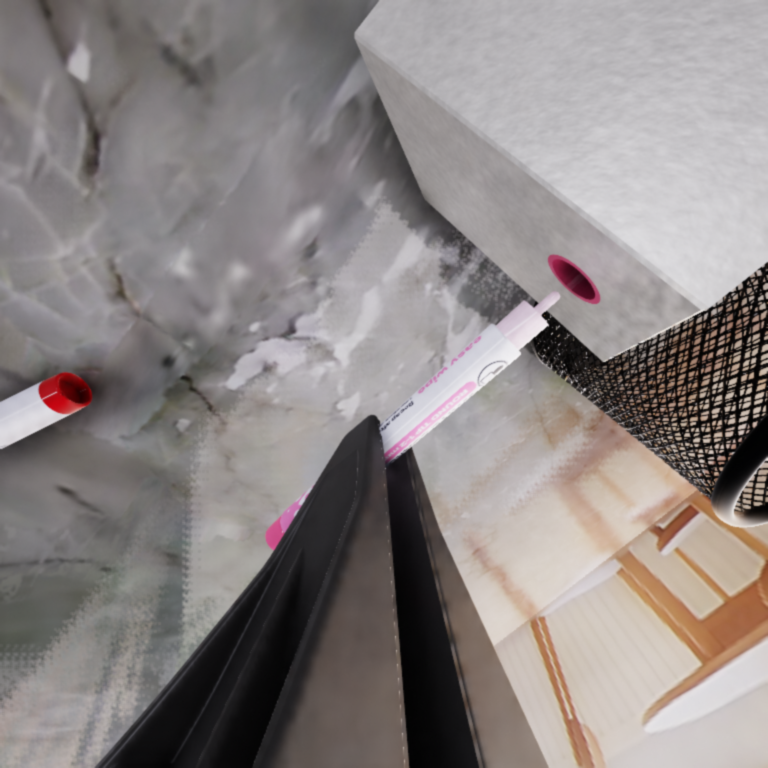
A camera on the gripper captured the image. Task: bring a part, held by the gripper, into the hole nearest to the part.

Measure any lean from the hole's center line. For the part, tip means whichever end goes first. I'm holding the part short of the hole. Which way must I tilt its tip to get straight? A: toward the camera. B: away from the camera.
B

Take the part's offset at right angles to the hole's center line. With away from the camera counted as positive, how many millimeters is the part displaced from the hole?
2.1 mm

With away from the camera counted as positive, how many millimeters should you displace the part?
-2.1 mm
